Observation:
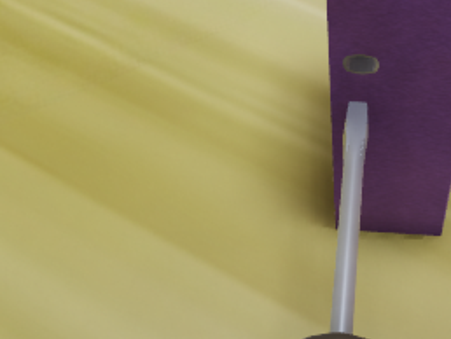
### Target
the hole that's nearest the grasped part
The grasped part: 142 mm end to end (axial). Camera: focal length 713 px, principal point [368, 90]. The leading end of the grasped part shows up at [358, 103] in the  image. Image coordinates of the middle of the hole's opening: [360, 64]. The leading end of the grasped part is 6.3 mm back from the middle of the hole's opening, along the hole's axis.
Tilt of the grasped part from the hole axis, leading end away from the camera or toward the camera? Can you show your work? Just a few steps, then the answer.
If it were straight, the grasped part would be seen about 52° from end-on
It's seen about 50° from end-on
Its back end leans 52 - 50 = 2° toward the camera, so its leading end points away from the camera
Final answer: Away
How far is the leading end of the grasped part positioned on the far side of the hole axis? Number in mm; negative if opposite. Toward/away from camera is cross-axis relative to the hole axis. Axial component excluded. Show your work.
Leading end at [358, 103], hole at [360, 64]
Gap along the axis ≈ 6.3 mm
Pushed straight in, it lands at [360, 77]
Its miss has a component of 12.7 px away from the camera
Scale that way ≈ 3.49 px/mm
Offset = 12.7 / 3.49 = 3.6 mm
Final answer: +3.6
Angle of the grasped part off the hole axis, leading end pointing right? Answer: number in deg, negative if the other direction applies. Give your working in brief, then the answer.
Leading end at [358, 103]
30 mm back along its center line: [347, 248]
If it were straight, that would be at [344, 251]
The difference has a component of 2.3 px right
At about 6.36 px/mm, that's 2.3 / 6.36 = 0.4 mm
Its back end leans asin(0.4 / 30) = 1° that way, so its leading end points left
Final answer: -1
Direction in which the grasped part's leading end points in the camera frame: [0.05, -0.75, 0.66]
